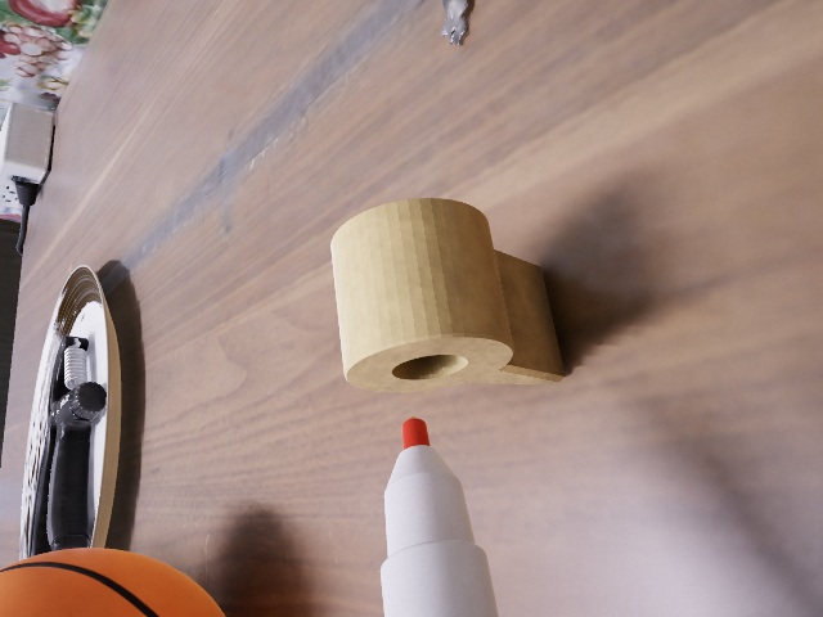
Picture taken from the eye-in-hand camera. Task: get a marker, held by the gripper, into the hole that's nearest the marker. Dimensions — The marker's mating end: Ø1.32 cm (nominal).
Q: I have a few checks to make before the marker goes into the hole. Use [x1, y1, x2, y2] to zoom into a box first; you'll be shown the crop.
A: [260, 227, 650, 617]
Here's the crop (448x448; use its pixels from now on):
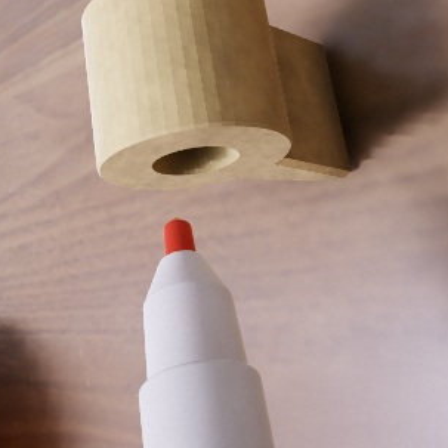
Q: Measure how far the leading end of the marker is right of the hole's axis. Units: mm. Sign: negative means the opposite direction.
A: -4.4
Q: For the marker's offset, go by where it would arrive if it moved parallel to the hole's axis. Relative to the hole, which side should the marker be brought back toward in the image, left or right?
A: Right
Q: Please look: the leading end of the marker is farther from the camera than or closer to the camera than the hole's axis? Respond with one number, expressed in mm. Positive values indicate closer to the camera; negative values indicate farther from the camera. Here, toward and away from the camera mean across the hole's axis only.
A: 3.7
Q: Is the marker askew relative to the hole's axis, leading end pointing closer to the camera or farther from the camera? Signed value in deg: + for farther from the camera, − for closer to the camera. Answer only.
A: 20
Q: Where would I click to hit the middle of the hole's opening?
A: [195, 161]
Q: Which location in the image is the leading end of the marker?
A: [175, 217]
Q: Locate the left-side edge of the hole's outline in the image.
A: [151, 167]
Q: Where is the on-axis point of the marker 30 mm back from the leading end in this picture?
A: [203, 407]
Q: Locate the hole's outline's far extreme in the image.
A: [196, 173]
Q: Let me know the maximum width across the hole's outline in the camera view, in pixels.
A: 88 px
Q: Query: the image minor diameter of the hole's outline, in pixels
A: 26 px
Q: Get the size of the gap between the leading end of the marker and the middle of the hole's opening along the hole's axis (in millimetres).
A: 9.6 mm
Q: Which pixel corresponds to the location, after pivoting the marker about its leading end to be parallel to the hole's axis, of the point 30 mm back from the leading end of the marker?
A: [203, 423]
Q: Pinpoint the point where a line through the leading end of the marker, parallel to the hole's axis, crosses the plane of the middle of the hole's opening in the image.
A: [167, 158]
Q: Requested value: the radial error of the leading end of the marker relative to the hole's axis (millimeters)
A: 5.8 mm
